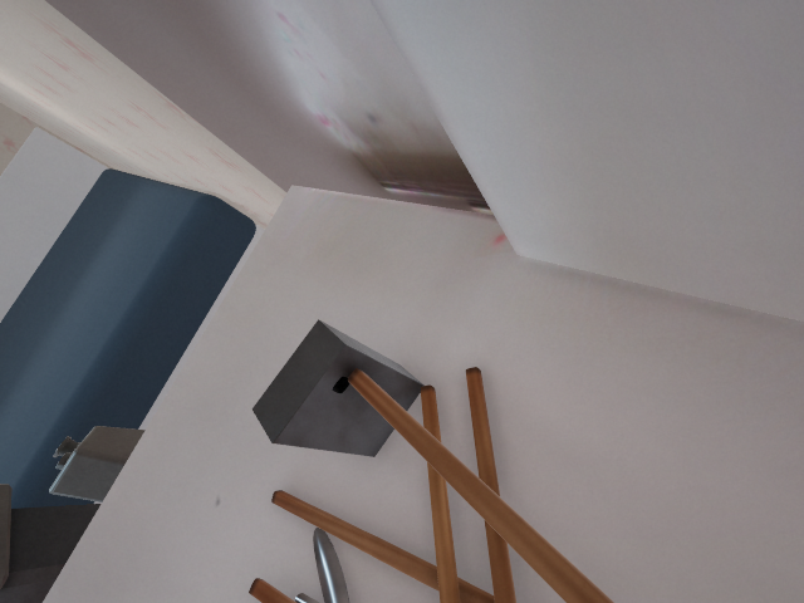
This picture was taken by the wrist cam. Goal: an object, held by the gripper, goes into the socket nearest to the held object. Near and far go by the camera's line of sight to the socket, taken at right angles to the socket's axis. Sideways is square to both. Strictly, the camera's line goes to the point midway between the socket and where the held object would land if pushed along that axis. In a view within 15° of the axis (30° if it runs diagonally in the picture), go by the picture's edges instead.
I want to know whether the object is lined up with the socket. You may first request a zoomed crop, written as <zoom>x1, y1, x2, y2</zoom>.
<zoom>290, 300, 420, 430</zoom>
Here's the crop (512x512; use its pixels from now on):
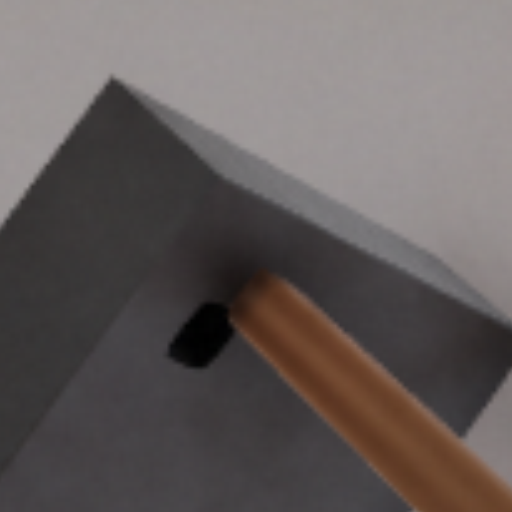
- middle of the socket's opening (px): (204, 336)
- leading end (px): (257, 299)
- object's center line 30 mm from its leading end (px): (412, 448)
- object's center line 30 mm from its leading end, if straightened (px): (416, 458)
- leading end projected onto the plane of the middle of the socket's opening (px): (252, 293)
